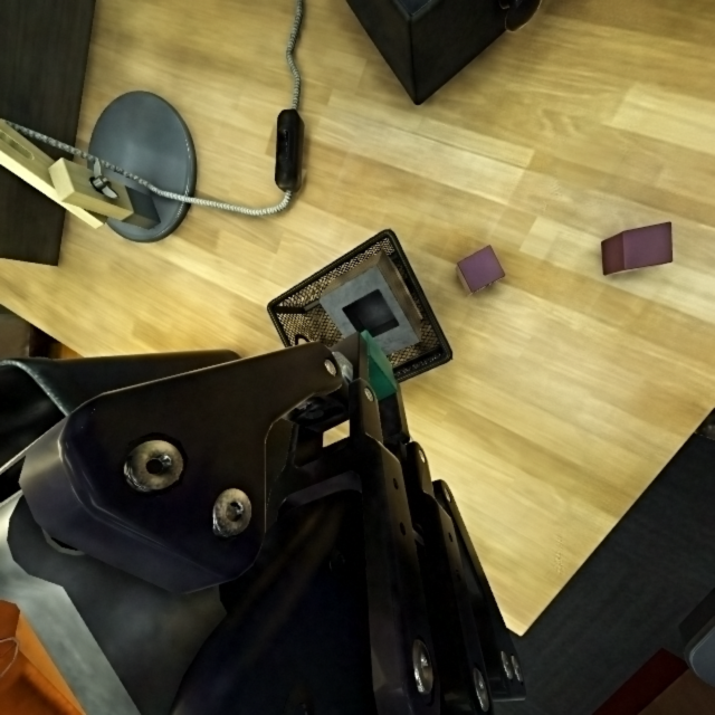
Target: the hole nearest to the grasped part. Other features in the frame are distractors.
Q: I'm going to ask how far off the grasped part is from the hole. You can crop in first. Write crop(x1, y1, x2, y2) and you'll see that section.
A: crop(300, 260, 450, 410)
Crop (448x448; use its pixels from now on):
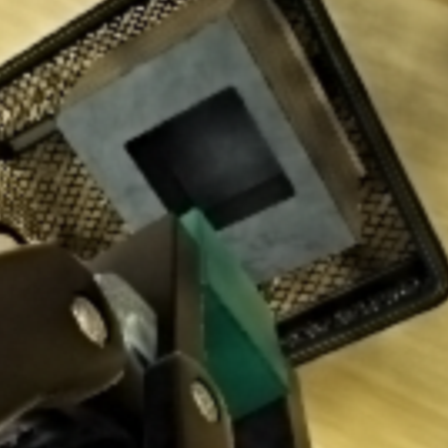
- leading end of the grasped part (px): (176, 293)
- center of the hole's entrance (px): (209, 169)
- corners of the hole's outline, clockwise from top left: (122, 144), (233, 83), (298, 194), (189, 244)
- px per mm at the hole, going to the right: 4.8
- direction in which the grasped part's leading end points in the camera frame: [-0.03, -0.52, 0.85]
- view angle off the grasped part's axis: 32°
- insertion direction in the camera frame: [0.18, -0.55, 0.81]
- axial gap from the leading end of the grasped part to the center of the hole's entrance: 35.7 mm
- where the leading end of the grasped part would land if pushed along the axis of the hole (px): (205, 201)
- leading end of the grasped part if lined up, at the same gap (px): (181, 257)
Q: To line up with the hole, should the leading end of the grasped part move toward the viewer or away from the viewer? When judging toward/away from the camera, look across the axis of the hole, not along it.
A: toward
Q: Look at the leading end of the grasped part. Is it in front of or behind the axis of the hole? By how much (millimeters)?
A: behind, 7.6 mm
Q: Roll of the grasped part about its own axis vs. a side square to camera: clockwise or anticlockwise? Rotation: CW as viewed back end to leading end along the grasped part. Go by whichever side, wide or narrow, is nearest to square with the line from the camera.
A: anticlockwise
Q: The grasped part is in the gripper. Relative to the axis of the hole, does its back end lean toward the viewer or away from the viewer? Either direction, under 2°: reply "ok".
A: toward
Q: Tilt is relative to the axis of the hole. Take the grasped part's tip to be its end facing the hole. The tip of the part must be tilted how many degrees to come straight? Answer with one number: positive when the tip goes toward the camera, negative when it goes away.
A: +6°
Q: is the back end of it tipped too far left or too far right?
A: right
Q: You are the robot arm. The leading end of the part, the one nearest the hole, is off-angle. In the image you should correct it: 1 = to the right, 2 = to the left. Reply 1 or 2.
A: 1
